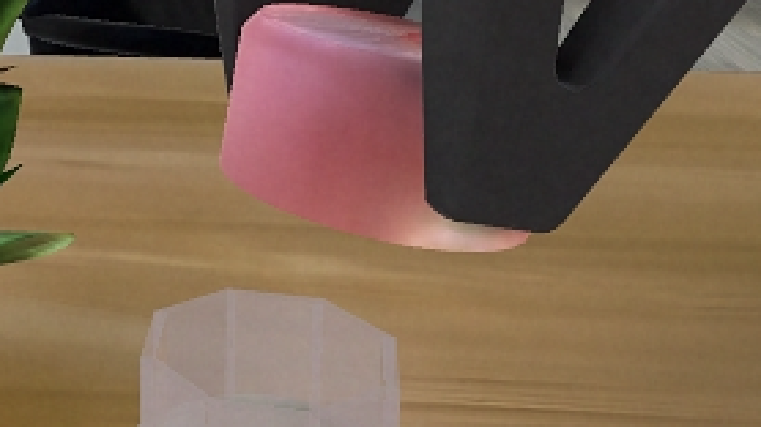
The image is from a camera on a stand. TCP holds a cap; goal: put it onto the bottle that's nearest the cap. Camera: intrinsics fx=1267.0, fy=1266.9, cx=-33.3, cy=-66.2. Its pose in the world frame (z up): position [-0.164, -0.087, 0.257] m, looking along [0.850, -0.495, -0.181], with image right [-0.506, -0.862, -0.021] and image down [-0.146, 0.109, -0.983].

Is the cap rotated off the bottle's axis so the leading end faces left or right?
left
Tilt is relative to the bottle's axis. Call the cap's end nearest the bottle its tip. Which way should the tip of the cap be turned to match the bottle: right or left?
Right
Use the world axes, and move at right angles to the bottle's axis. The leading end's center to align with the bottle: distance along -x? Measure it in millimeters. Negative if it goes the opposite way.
-0.4
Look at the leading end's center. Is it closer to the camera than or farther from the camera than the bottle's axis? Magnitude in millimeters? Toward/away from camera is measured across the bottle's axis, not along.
9.6 mm farther
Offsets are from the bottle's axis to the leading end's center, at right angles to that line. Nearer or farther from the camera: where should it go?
nearer
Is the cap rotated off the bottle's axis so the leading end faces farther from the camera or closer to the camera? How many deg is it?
6 deg closer
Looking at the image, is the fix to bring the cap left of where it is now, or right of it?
The fix is to bring it left.
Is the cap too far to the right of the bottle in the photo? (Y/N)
Y
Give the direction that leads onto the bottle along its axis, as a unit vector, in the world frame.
[0.00, 0.00, -1.00]
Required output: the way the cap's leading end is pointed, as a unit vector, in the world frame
[0.04, 0.17, -0.98]
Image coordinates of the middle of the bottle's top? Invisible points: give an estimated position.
(268, 347)
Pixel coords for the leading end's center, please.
(369, 191)
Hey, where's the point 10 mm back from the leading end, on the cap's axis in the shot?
(387, 101)
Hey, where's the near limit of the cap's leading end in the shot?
(376, 239)
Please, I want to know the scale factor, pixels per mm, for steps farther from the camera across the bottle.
4.7
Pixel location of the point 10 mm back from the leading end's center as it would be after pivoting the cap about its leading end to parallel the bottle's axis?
(372, 101)
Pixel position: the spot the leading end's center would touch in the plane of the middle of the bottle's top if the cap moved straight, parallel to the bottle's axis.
(364, 314)
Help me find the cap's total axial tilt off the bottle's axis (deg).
10
